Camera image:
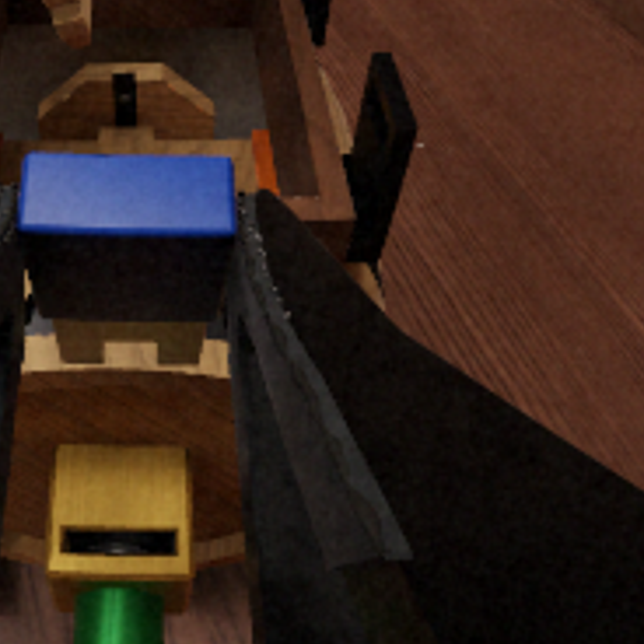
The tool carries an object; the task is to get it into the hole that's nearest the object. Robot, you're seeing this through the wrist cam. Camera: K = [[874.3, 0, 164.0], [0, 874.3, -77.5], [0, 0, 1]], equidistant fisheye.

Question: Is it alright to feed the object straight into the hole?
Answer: Not yet. Swing the object's upper end 13 degrees farther from the camera, pivoting on its bottom. Shift the object 2.1 mm left and 9.7 mm closer to the camera. Then slide it straight in.

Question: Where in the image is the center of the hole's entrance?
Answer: [119, 541]

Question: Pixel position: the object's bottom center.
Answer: [130, 359]

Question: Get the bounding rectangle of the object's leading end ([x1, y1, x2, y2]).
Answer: [66, 348, 194, 369]

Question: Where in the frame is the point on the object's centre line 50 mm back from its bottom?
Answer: [127, 195]

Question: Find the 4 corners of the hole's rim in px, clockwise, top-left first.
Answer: [63, 527], [176, 529], [176, 554], [62, 552]

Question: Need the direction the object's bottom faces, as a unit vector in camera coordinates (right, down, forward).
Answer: [-0.03, 0.74, 0.67]

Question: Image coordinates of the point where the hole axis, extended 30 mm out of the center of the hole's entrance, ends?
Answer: [117, 480]

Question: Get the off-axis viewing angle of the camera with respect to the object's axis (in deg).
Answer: 20 degrees

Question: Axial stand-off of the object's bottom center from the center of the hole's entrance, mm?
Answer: 53.9 mm

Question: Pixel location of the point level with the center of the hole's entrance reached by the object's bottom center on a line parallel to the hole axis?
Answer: [130, 498]

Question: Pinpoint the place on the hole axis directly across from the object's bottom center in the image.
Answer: [116, 414]

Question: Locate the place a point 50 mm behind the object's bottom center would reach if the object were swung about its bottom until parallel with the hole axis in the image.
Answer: [132, 114]
